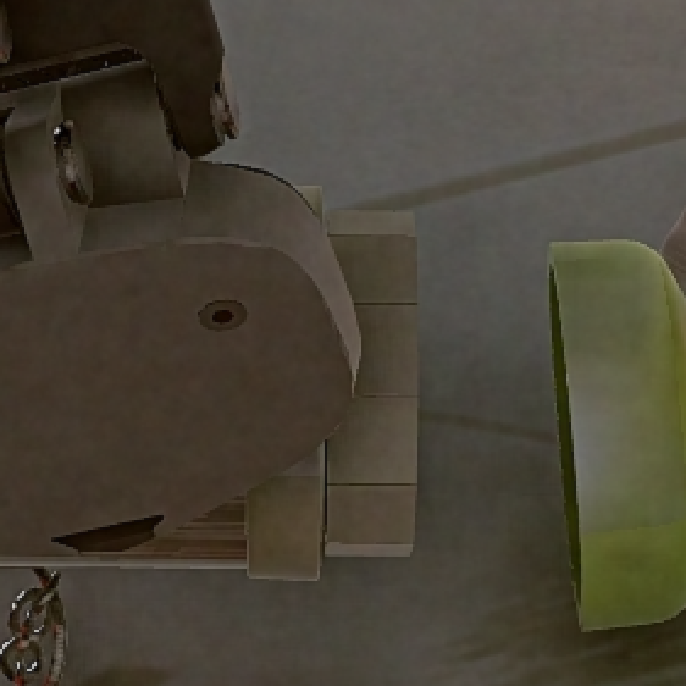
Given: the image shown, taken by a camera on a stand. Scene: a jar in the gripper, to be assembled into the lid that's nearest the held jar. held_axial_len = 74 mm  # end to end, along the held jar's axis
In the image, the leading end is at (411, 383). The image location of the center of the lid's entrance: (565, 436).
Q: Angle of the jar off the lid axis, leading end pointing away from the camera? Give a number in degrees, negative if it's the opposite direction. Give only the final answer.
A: 3
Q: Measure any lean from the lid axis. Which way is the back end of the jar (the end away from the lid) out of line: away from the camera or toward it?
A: Toward it
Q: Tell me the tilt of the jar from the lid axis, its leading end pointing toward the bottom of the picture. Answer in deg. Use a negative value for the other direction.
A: 5
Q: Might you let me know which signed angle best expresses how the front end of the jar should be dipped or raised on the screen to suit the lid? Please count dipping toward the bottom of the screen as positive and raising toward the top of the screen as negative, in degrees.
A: -5°
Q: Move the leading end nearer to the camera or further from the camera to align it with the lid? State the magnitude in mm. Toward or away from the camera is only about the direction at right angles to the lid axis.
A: Can't tell exactly from this view: probably between 5.0 mm further and 33.0 mm further. I'd look again from closer, or from another side.
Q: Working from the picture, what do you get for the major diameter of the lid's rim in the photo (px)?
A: 346 px
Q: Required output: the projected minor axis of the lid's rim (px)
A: 14 px
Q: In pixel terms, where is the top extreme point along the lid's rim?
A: (550, 263)
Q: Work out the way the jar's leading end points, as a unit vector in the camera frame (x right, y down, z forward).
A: [1.00, 0.01, 0.00]
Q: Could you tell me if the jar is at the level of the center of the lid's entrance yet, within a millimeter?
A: no
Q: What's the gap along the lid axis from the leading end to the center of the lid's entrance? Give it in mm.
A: 16.4 mm
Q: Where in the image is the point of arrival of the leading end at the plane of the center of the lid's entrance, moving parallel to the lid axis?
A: (563, 371)
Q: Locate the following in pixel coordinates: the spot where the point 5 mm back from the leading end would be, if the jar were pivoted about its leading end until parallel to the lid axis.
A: (365, 387)
